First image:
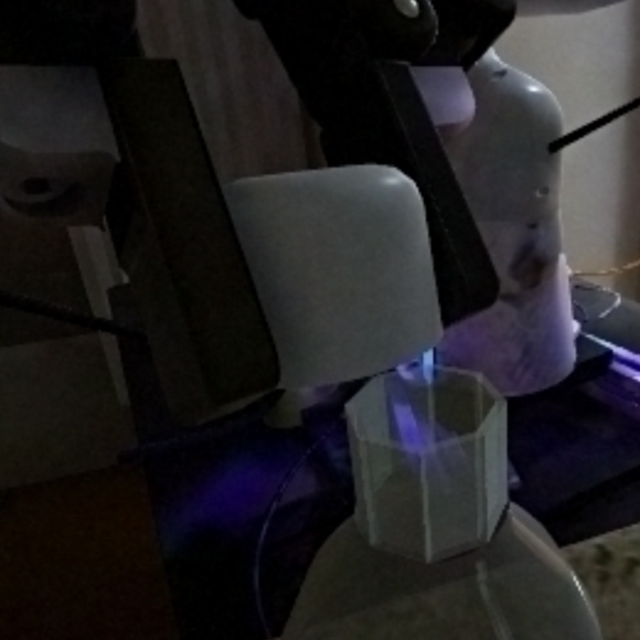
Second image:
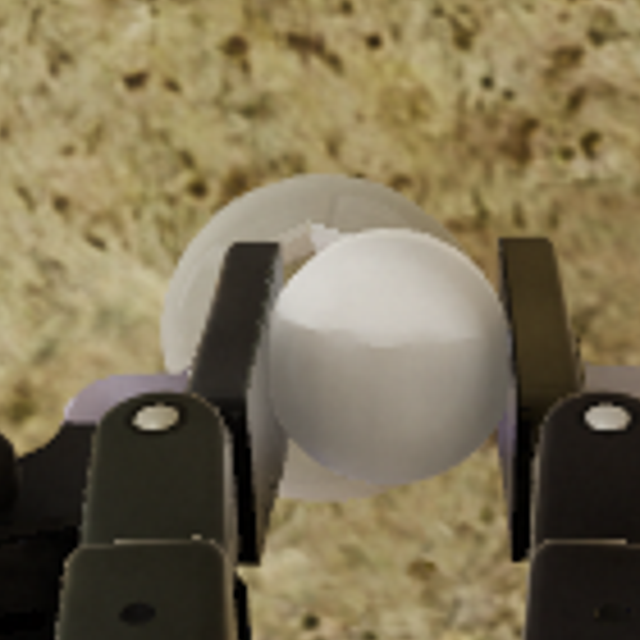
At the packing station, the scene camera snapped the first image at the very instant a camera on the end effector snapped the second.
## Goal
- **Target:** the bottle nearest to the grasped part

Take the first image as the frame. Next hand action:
Swing the grasped part's rear end 3° right and 10° toward the camera, pivoting on its bottom. Move the grasped part 11.4 mm right. Then guide it straight on.
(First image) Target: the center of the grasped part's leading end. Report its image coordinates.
(336, 348)
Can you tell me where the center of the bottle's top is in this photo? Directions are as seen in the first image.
(425, 402)
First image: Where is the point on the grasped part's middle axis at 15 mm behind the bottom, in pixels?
(318, 237)
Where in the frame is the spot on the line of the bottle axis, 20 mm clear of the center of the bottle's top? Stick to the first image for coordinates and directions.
(415, 272)
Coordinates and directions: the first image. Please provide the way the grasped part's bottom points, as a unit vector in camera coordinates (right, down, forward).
[0.12, 0.97, 0.20]
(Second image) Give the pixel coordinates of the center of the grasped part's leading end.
(391, 343)
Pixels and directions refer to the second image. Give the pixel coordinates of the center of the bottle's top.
(314, 307)
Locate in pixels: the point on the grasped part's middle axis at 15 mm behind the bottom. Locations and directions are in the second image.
(388, 359)
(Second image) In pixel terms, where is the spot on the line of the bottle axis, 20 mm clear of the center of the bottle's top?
(308, 292)
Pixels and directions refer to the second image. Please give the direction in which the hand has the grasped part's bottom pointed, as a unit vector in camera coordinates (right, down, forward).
[0.05, 0.04, 1.00]
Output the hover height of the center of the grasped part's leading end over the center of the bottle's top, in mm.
10.5
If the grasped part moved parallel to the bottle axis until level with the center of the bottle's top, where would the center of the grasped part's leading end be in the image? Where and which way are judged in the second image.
(389, 347)
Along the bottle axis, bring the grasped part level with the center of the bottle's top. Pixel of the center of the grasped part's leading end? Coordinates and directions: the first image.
(345, 415)
